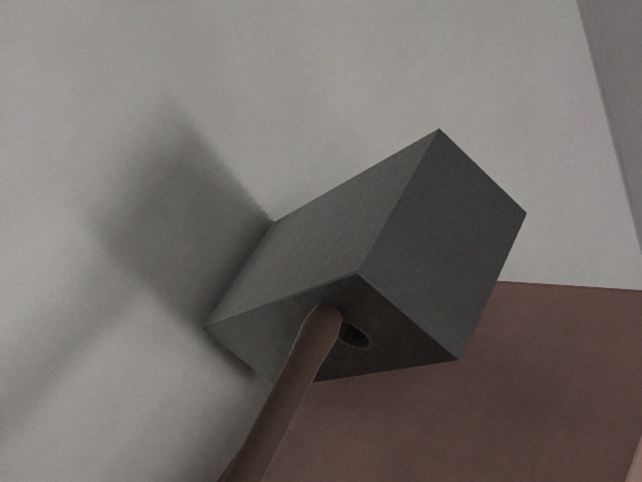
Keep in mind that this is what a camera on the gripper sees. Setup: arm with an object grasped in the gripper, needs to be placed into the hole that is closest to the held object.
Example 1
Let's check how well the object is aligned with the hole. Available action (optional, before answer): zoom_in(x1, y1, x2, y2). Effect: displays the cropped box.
zoom_in(140, 220, 370, 450)
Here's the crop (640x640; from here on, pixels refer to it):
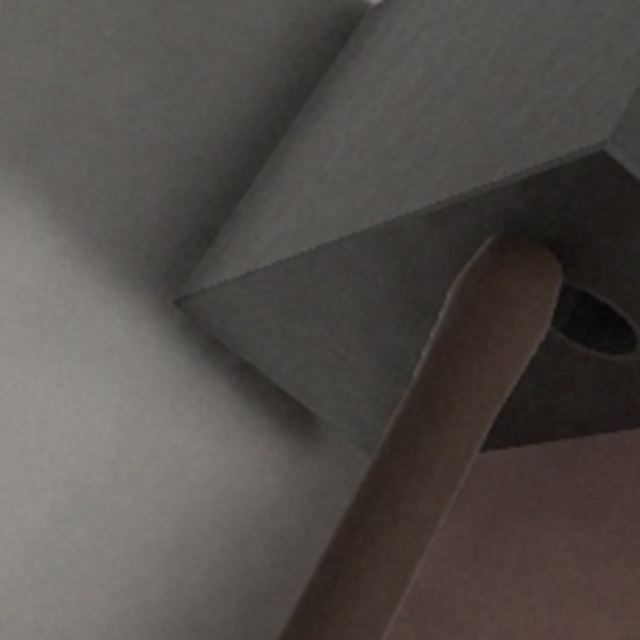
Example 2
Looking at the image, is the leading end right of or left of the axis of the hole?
Left
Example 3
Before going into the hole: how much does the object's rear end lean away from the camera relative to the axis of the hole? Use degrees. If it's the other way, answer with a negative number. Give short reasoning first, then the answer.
If it were straight, the object would be seen about 65° from end-on
It's seen about 56° from end-on
Its rear end leans 65 - 56 = 9° towards the camera, so its leading end points away from the camera
=> -9
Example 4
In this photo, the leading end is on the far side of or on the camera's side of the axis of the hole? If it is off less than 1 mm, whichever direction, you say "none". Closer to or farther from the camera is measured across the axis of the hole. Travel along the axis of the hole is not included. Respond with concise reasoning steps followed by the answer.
Leading end at (523, 262), hole at (583, 318)
Gap along the axis ≈ 1.5 mm
Pushed straight in, it lands at (531, 247)
Its miss has a component of 36.5 px towards the camera
Scale that way ≈ 5.09 px/mm
Offset = 36.5 / 5.09 = 7.2 mm
=> Camera's side
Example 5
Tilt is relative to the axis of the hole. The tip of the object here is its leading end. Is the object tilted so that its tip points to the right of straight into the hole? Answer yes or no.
no
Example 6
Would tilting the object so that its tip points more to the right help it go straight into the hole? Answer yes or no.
yes
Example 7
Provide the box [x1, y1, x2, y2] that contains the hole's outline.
[529, 282, 637, 354]
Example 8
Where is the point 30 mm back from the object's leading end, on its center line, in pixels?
(362, 574)
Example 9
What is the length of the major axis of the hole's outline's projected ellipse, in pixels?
121 px
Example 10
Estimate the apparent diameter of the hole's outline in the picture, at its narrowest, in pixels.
49 px
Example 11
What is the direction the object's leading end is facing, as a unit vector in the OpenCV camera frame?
[0.39, -0.68, 0.63]
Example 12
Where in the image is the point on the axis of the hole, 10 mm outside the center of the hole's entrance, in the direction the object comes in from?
(528, 418)
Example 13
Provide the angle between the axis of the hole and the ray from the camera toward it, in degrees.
66 degrees
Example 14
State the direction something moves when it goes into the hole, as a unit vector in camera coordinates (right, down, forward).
[0.46, -0.74, 0.49]
